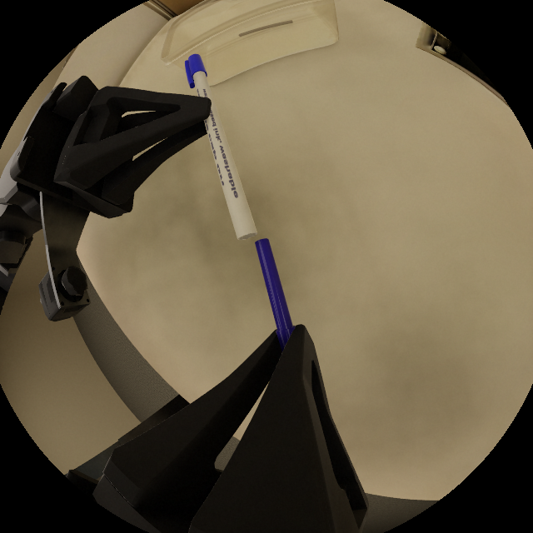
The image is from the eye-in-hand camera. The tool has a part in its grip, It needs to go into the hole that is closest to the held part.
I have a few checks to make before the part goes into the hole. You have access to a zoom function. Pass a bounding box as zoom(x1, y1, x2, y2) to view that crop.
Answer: zoom(210, 210, 310, 310)
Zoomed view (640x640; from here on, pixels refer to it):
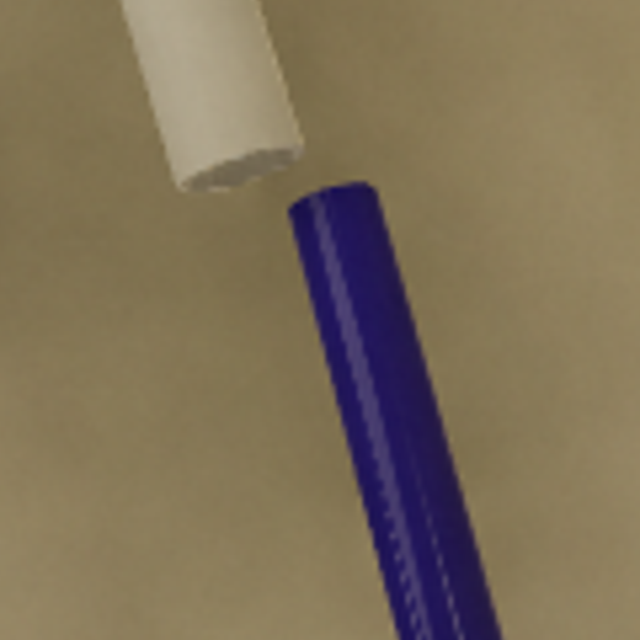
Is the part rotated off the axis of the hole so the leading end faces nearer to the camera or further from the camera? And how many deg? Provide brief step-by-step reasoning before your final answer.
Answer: If it were straight, the part would be seen about 80° from end-on
It's seen about 72° from end-on
Its back end leans 80 - 72 = 8° nearer to the camera, so its leading end points further from the camera
Answer: Further, 8 degrees
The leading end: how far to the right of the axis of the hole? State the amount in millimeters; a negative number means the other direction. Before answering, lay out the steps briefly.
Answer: Leading end at [332, 201], hole at [241, 170]
Gap along the axis ≈ 2.8 mm
Pushed straight in, it lands at [319, 161]
Its miss has a component of 76.7 px to the right
Scale that way ≈ 15.86 px/mm
Offset = 76.7 / 15.86 = 4.8 mm
Answer: +4.8
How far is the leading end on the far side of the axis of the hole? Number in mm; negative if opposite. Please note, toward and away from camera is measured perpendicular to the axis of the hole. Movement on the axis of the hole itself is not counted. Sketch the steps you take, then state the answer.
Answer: Leading end at [332, 201], hole at [241, 170]
Gap along the axis ≈ 2.8 mm
Pushed straight in, it lands at [319, 161]
Its miss has a component of 15.9 px further from the camera
Scale that way ≈ 3.29 px/mm
Offset = 15.9 / 3.29 = 4.8 mm
Answer: +4.8
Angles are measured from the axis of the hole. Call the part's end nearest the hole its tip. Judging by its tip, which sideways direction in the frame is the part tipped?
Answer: Right
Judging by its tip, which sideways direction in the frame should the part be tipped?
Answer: Left
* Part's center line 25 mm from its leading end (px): [435, 579]
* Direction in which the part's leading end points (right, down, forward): [-0.25, -0.95, 0.19]
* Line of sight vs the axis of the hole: 78 degrees
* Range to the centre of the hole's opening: 7.9 cm
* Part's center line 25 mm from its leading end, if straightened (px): [453, 570]
